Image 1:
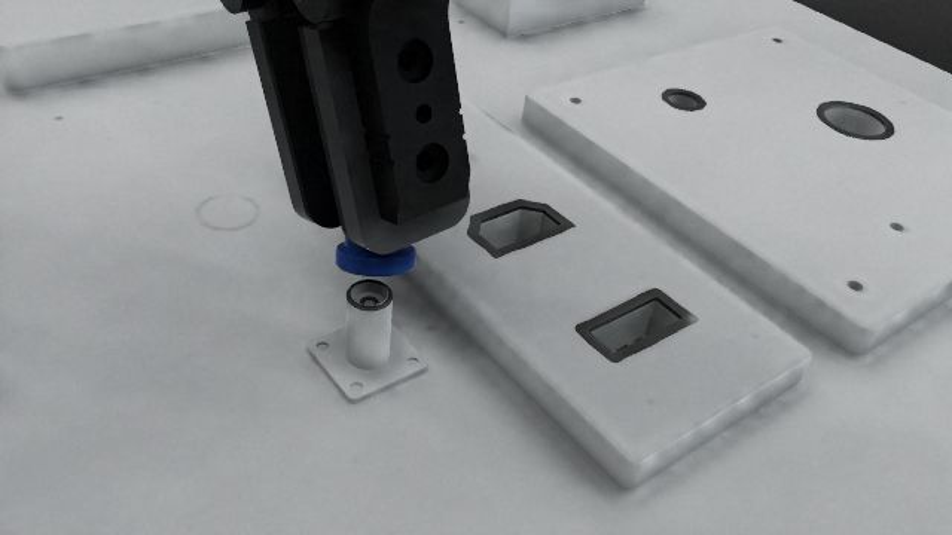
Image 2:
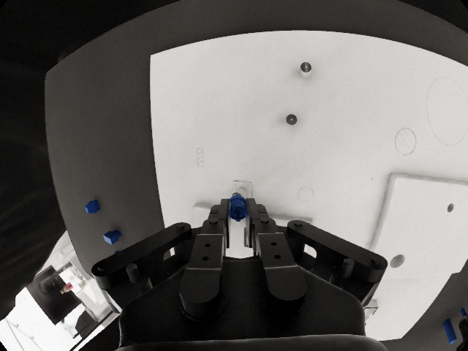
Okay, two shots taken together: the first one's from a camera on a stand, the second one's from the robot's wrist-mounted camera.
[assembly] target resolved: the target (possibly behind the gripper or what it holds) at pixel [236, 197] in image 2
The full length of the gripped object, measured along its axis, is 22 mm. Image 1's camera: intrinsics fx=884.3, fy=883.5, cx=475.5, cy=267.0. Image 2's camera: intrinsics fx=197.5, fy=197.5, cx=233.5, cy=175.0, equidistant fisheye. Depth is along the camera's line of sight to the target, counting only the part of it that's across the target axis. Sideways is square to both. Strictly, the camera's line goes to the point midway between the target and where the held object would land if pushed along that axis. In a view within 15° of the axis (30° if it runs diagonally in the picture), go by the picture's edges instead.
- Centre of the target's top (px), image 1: (369, 293)
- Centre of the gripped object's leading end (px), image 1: (375, 265)
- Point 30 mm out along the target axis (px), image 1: (375, 151)
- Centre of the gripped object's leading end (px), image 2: (237, 202)
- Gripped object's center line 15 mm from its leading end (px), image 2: (237, 213)
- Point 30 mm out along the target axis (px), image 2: (222, 213)
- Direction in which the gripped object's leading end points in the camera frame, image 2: [-0.01, -0.48, 0.88]
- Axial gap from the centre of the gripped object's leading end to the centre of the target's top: 4.1 mm
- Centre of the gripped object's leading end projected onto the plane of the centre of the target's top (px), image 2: (238, 200)
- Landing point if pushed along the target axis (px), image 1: (375, 282)
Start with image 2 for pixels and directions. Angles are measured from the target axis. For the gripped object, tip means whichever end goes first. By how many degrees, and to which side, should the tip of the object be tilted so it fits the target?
23° to the right
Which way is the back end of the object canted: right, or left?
It's canted right.
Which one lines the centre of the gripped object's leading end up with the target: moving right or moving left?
Left
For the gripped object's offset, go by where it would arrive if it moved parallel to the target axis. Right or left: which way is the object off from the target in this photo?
It's off to the right.
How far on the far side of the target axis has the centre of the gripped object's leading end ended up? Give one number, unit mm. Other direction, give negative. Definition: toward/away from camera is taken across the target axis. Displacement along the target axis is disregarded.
0.8
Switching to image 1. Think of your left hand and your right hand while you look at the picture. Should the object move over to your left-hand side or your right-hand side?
It should move over to the left-hand side.
